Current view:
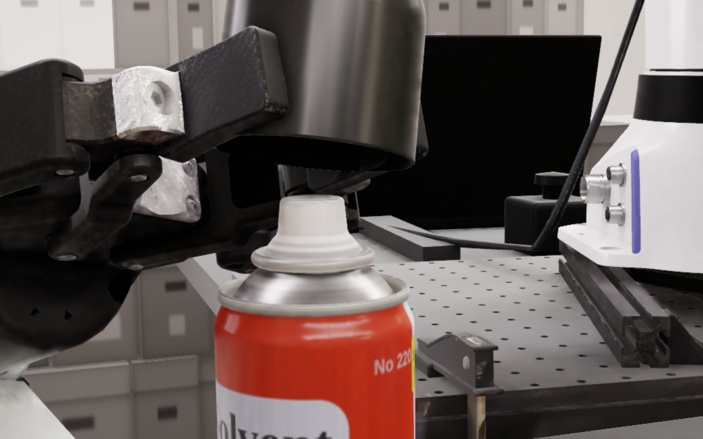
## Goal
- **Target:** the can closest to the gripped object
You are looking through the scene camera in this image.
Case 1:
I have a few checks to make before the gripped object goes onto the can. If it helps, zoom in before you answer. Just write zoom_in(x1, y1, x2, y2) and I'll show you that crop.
zoom_in(160, 0, 500, 340)
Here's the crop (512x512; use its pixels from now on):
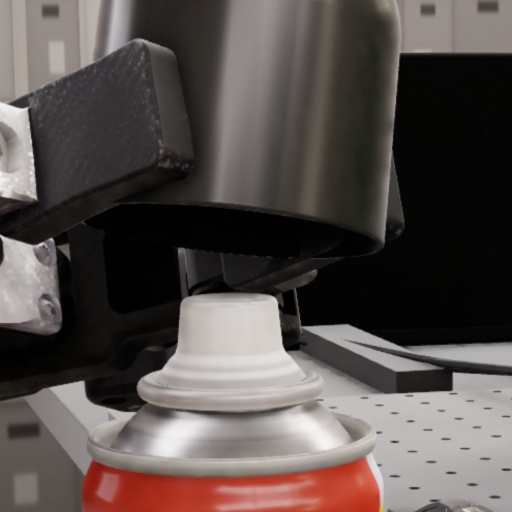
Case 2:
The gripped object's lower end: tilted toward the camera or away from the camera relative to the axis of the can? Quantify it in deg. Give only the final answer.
Toward, 13°
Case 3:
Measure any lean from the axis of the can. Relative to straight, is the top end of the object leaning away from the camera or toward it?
It leans 13 degrees away from the camera.
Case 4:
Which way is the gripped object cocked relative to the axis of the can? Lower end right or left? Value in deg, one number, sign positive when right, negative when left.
-7
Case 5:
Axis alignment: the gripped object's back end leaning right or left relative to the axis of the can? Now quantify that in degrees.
Right, 7°
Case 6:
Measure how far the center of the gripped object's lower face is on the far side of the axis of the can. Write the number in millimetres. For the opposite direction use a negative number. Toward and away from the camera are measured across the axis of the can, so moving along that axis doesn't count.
-3
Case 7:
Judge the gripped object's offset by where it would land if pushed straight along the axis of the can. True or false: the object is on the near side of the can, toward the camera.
True
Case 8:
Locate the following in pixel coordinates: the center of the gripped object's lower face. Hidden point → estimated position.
(228, 232)
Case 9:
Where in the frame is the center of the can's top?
(229, 297)
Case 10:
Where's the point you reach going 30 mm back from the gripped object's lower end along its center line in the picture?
(246, 60)
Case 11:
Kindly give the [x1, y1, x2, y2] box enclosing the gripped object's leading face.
[73, 202, 383, 258]
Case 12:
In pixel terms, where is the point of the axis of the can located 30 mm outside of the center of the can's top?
(226, 122)
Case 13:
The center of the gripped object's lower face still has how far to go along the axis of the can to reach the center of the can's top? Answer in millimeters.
11 mm
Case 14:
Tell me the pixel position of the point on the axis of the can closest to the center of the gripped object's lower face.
(228, 231)
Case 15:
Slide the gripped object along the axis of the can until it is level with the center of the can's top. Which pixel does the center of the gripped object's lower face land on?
(230, 299)
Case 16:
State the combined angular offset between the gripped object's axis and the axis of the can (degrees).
15°
